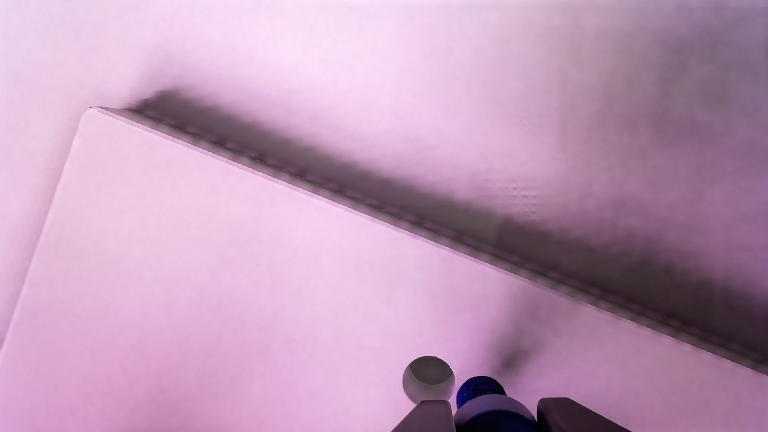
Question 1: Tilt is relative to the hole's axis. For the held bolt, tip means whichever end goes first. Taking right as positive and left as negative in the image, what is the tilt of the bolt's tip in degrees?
-3°

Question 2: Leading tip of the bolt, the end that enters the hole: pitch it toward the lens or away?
Toward the lens

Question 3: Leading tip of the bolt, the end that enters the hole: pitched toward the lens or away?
Away

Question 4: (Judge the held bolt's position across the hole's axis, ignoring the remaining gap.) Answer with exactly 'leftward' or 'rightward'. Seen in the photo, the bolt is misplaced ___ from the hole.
rightward

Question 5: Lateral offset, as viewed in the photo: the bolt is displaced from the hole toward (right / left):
Right

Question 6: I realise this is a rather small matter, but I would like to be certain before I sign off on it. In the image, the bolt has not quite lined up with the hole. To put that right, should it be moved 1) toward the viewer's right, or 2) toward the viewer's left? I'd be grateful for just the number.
2
